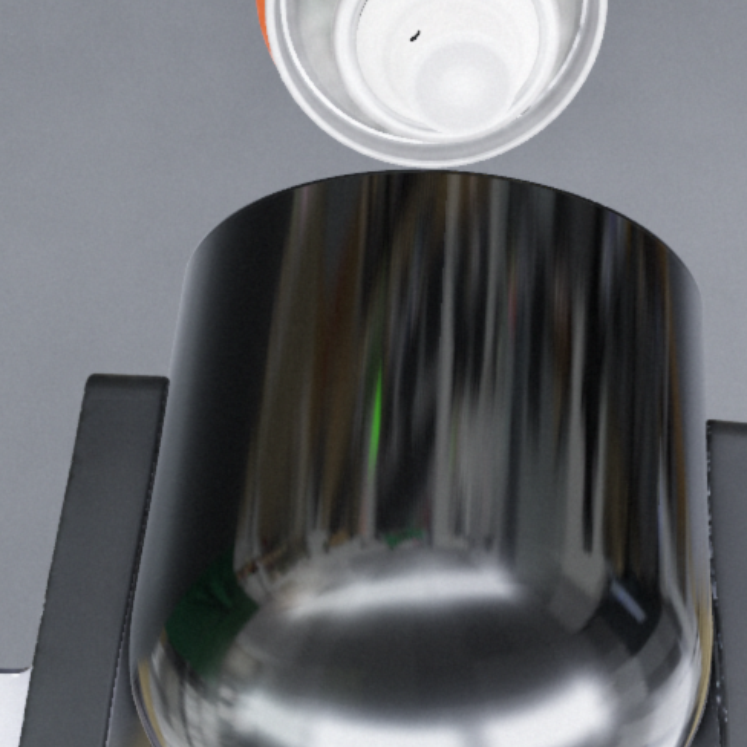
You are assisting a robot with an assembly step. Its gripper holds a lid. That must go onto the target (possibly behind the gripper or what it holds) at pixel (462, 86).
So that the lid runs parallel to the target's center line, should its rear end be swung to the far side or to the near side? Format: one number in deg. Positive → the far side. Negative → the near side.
-24

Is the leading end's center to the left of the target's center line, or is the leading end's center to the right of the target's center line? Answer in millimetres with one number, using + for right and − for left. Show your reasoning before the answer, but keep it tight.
Leading end at (445, 317), target at (462, 86)
Gap along the axis ≈ 49.9 mm
Pushed straight on, it lands at (398, 107)
Its miss has a component of 68.0 px left
Scale that way ≈ 7.58 px/mm
Offset = 68.0 / 7.58 = 9.0 mm
=> -9.0

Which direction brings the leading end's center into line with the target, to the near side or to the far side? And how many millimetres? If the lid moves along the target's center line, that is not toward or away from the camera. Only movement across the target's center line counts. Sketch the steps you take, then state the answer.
Leading end at (445, 317), target at (462, 86)
Gap along the axis ≈ 49.9 mm
Pushed straight on, it lands at (398, 107)
Its miss has a component of 3.3 px to the far side
Scale that way ≈ 6.93 px/mm
Offset = 3.3 / 6.93 = 0.5 mm
=> near side, 0.5 mm

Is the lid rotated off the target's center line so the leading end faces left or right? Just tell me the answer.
right

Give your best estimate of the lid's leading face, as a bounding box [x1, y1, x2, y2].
[184, 167, 703, 426]

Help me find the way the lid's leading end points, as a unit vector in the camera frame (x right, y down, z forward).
[0.03, -0.87, 0.48]

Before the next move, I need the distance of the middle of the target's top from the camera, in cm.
18.6 cm

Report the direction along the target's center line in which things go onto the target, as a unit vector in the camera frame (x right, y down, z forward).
[-0.18, -0.57, 0.81]
